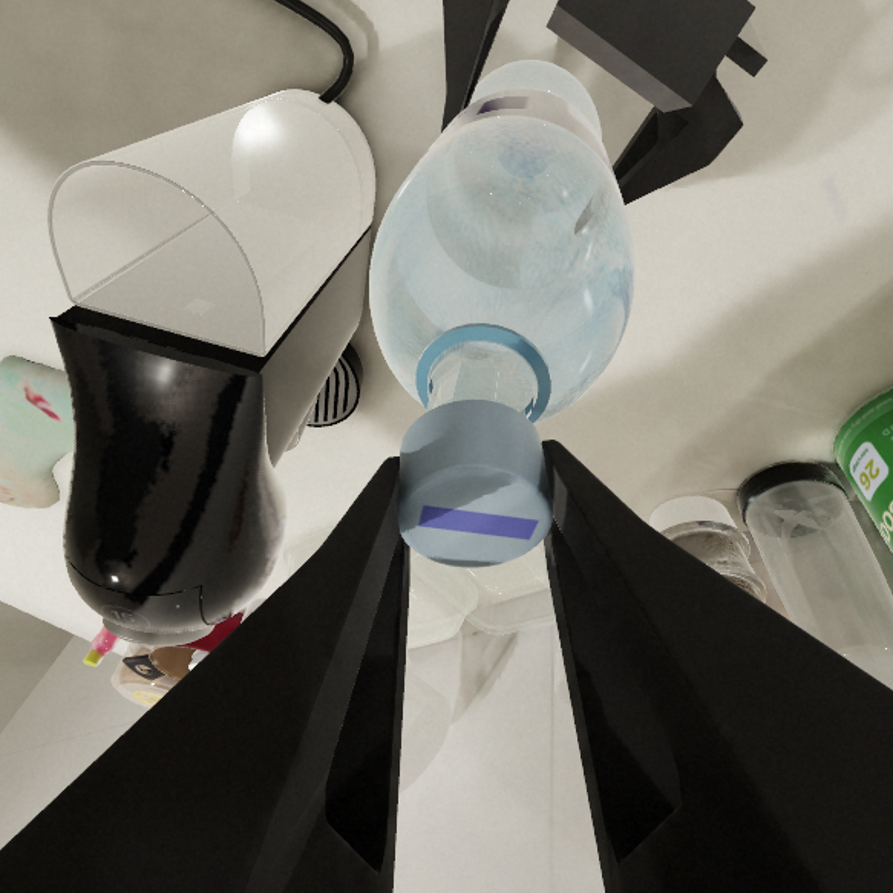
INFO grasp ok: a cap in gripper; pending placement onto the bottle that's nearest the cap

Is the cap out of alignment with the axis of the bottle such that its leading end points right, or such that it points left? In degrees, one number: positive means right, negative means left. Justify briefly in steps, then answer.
Leading end at [471, 457]
10 mm back along its center line: [473, 493]
If it were straight, that would be at [464, 494]
The difference has a component of 8.7 px right
At about 5.4 px/mm, that's 8.7 / 5.4 = 1.6 mm
Its tail end leans asin(1.6 / 10) = 9° that way, so its leading end points left
Answer: -9
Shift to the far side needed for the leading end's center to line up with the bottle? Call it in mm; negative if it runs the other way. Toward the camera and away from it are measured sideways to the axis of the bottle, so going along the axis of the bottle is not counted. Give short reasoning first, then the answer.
Leading end at [471, 457], bottle at [473, 438]
Gap along the axis ≈ 7.7 mm
Pushed straight on, it lands at [476, 432]
Its miss has a component of 7.2 px to the near side
Scale that way ≈ 3.5 px/mm
Offset = 7.2 / 3.5 = 2.1 mm
Answer: +2.1
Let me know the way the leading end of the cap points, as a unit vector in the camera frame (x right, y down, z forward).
[-0.04, -0.66, 0.75]
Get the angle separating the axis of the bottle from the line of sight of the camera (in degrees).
42°
